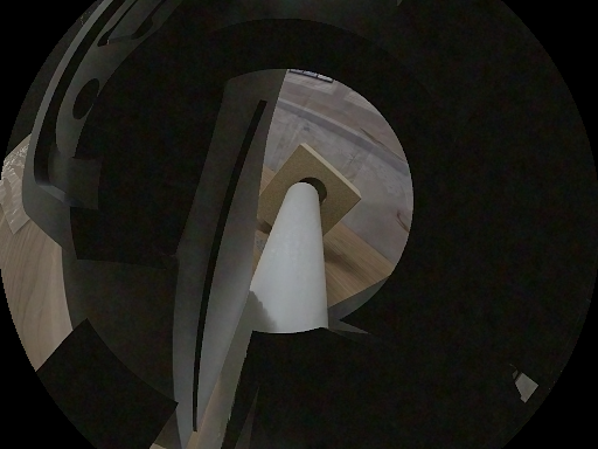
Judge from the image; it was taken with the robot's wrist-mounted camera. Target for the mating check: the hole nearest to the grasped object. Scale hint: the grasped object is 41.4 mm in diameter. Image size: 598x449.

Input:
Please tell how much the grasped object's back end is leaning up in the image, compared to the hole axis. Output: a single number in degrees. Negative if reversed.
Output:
-1.5

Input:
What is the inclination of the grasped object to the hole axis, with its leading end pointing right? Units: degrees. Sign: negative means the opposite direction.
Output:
-8.1
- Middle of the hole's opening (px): [310, 193]
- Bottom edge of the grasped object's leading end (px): [302, 213]
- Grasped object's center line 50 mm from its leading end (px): [300, 212]
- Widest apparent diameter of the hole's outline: 33 px
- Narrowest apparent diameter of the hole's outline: 31 px
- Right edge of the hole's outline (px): [326, 194]
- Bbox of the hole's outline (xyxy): [294, 177, 326, 209]
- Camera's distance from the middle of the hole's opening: 27.1 cm
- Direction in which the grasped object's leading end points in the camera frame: [0.06, -0.42, 0.91]
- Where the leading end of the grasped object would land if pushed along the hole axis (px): [303, 196]
